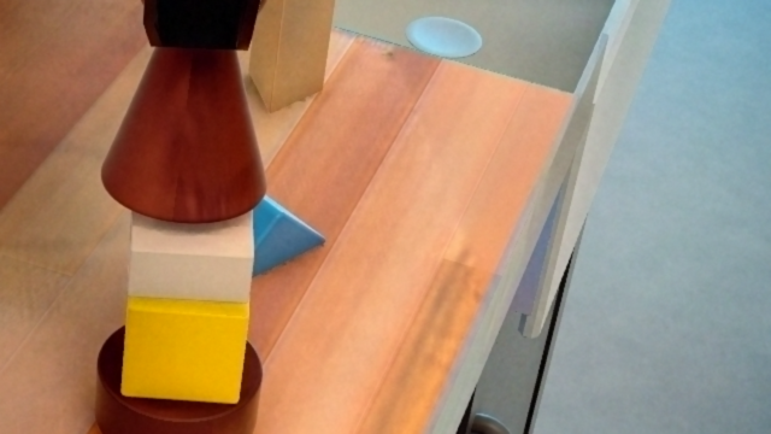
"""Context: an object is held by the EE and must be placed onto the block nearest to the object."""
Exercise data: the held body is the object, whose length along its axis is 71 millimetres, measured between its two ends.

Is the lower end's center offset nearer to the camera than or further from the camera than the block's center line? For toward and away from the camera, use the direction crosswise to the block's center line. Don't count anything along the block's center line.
Further

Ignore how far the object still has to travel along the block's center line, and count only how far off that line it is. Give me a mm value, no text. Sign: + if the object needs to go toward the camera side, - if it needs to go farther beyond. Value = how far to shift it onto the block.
9.3
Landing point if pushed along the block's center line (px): [183, 191]
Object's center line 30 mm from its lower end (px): [194, 70]
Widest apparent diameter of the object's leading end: 166 px
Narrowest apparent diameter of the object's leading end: 82 px
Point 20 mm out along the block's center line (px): [199, 145]
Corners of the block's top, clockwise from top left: [133, 176], [252, 184], [255, 257], [129, 249]
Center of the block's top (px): [192, 216]

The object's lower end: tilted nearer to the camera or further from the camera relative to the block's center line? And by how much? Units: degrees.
Nearer, 5.8°

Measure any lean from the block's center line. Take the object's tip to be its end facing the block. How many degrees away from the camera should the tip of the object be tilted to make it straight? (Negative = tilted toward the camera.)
5.8°
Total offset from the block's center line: 9.7 mm
